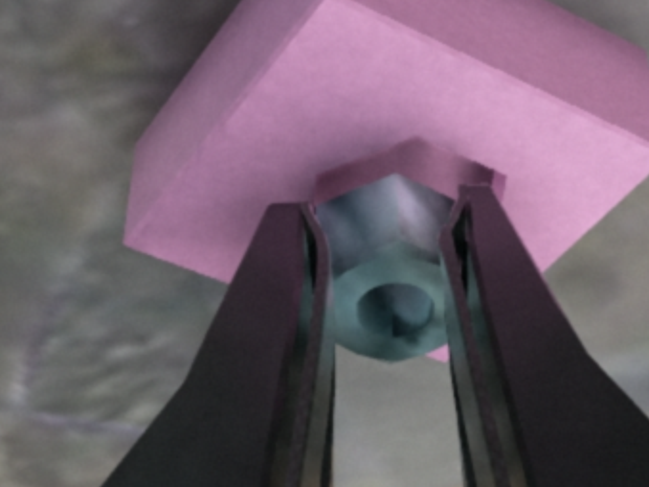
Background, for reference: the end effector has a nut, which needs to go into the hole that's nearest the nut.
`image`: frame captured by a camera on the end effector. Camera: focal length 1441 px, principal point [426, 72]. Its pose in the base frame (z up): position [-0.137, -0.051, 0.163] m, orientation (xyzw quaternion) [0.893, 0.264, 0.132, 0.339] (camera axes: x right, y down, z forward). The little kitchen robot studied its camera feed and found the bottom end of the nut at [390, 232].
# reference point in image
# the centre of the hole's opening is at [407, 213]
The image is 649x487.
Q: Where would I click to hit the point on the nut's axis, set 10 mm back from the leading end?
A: [394, 302]
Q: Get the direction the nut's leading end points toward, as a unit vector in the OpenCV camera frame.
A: [-0.06, -0.62, 0.78]
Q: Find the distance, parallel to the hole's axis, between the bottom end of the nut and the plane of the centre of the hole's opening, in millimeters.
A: 2.6 mm
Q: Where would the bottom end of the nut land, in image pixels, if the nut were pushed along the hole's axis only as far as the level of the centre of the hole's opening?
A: [389, 213]
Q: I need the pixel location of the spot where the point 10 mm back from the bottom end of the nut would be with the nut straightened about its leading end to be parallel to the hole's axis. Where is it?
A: [394, 307]
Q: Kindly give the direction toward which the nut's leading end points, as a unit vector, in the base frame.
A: [0.04, -0.06, -1.00]
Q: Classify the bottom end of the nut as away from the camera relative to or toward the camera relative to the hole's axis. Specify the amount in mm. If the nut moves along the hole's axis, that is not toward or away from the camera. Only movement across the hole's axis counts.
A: 0.1 mm toward
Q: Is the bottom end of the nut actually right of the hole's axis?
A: No
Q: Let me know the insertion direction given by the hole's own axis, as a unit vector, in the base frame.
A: [0.00, 0.00, -1.00]
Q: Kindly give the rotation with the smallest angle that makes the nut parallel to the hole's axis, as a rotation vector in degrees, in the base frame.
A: [3, 2, 0]
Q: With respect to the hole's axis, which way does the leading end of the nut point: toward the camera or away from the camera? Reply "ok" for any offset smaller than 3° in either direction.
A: Away
